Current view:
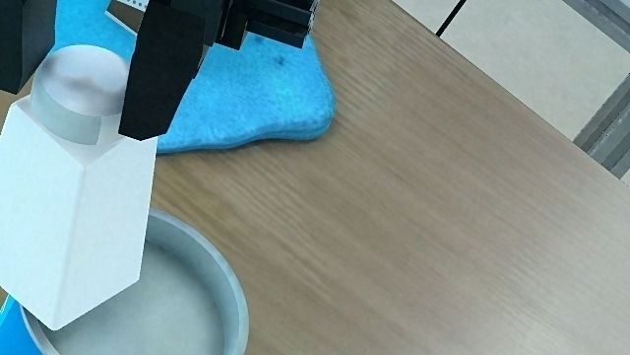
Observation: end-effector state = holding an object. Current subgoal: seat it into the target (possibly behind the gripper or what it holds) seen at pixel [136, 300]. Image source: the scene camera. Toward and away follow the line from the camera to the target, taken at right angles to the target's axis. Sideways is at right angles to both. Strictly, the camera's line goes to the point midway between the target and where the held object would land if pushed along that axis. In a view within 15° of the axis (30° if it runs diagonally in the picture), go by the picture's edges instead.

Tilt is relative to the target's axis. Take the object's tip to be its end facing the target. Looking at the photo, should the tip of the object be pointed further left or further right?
It should be pointed further left.

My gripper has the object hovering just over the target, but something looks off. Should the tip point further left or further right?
Further left.

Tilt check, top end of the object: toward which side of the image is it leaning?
Left

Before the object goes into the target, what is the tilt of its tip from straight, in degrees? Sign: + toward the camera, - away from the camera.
+2°

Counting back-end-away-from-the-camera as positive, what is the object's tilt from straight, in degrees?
2 degrees

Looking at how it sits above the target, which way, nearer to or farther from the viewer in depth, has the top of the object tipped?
Away from the viewer

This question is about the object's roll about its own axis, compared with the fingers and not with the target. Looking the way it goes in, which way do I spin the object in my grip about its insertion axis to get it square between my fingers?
Counterclockwise

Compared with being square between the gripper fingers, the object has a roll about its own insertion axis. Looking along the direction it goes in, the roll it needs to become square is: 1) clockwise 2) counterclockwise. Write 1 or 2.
2

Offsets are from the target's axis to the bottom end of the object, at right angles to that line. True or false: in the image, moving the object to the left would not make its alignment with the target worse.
False

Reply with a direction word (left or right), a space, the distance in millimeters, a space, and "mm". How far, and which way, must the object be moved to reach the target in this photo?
right 25.4 mm
